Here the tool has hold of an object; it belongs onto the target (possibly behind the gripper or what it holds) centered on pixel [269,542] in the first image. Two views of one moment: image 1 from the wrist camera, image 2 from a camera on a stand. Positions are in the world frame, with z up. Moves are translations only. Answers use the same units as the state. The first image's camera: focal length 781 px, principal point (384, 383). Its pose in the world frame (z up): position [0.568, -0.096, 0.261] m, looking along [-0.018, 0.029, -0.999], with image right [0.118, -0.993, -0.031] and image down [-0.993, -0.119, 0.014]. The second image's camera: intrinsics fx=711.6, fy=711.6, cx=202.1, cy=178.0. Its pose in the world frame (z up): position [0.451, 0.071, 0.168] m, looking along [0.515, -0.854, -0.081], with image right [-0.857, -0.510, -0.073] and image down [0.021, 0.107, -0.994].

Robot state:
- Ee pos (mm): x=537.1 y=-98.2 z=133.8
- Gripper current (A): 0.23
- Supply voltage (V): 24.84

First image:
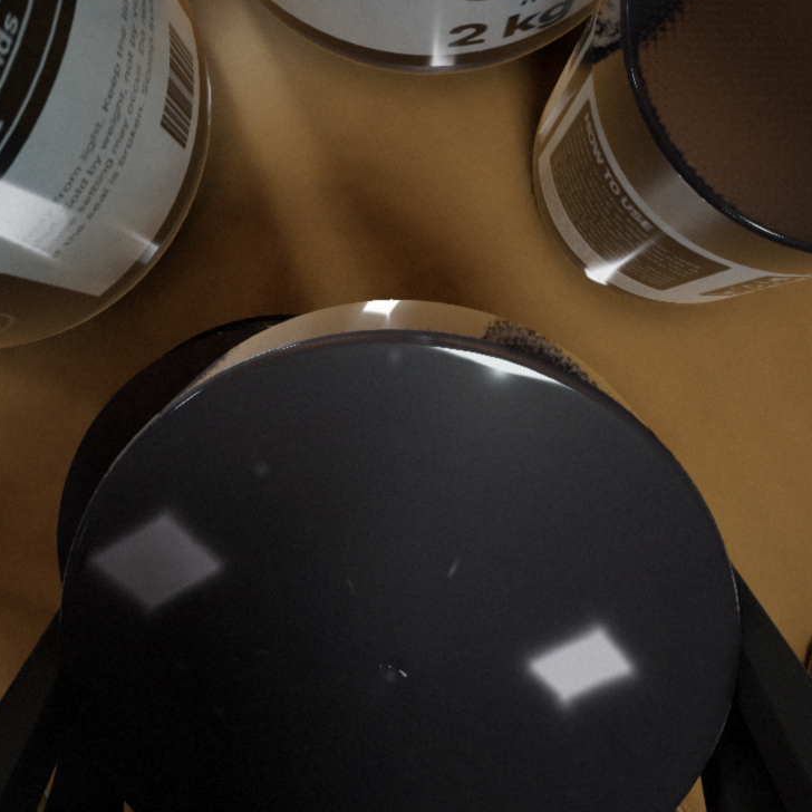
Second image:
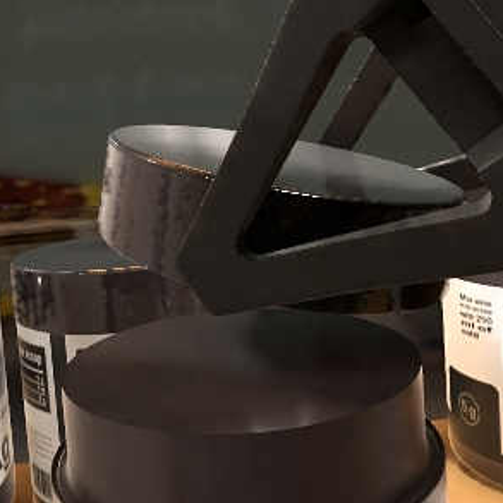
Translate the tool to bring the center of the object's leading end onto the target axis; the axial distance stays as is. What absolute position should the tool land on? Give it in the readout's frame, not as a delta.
x=534.9 y=-73.0 z=133.8
